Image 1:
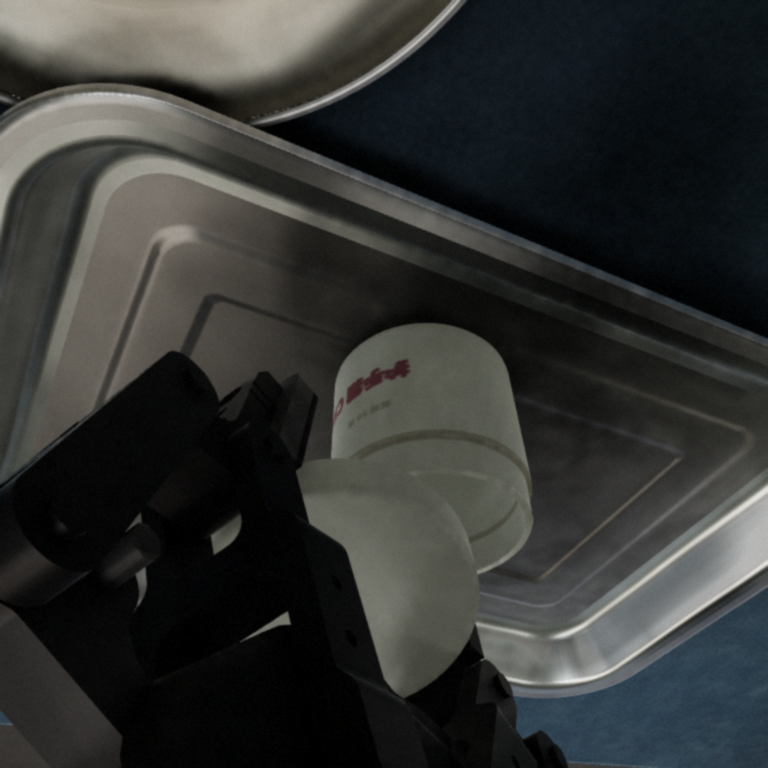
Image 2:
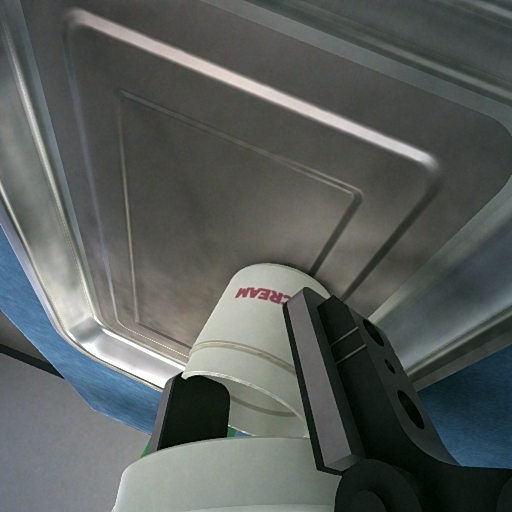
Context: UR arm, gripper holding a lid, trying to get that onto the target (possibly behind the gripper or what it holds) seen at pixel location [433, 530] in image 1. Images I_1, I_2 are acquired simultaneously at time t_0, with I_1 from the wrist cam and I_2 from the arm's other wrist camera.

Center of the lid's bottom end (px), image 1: (339, 574)
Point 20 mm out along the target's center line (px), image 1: (439, 610)
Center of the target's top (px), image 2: (241, 410)
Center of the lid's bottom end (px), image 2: (250, 478)
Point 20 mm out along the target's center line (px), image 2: (216, 482)
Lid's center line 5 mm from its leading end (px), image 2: (250, 507)
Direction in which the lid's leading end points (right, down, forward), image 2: [-0.04, -0.67, 0.74]
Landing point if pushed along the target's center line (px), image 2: (276, 392)
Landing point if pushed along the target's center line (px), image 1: (340, 493)

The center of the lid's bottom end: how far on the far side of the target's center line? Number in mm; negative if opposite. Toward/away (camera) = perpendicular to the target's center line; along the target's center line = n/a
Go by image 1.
-15.2

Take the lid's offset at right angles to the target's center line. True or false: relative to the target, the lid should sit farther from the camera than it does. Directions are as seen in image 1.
True

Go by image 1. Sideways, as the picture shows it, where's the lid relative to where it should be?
Too far left

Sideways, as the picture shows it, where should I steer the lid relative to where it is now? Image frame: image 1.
Further right

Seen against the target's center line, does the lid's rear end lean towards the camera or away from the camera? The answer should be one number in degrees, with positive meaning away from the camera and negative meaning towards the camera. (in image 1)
-22

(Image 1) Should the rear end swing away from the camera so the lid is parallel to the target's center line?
Yes

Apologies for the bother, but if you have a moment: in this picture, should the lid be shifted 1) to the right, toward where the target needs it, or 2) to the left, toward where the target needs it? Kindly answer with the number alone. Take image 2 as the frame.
2

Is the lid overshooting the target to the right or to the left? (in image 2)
right

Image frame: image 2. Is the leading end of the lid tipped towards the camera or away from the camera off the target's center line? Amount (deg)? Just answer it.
Away, 5°

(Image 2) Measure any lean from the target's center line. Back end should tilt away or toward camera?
away
